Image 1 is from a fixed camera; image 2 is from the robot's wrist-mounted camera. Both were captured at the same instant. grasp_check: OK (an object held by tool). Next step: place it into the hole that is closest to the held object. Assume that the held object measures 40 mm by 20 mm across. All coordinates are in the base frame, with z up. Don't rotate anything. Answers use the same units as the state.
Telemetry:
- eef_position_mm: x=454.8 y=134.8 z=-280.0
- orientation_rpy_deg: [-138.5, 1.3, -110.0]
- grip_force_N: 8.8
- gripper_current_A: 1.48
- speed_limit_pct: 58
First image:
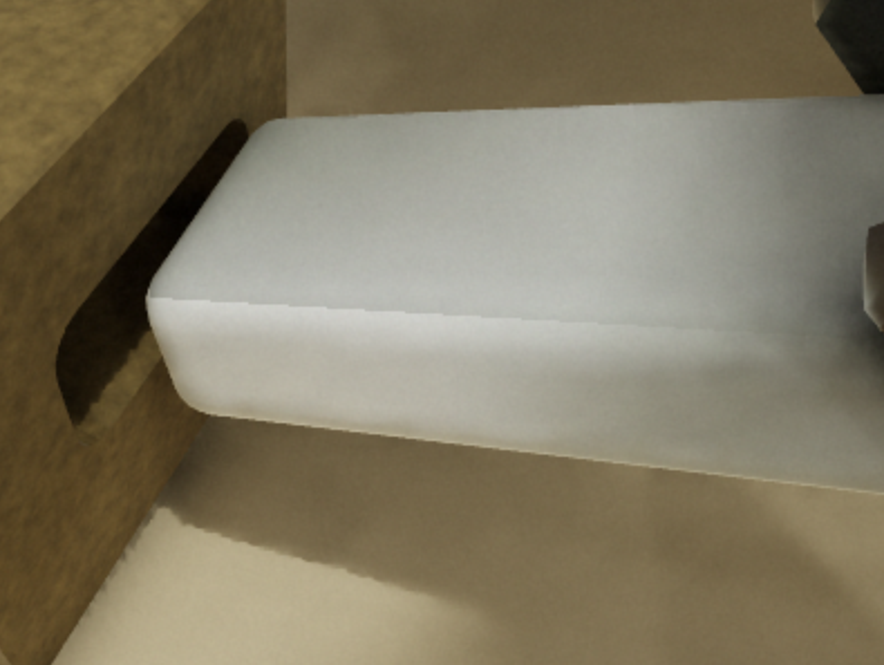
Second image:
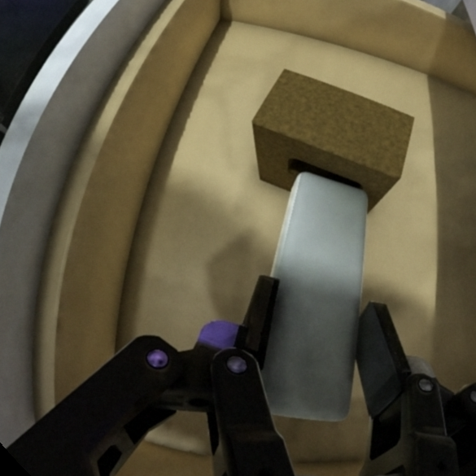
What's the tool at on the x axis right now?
454.8
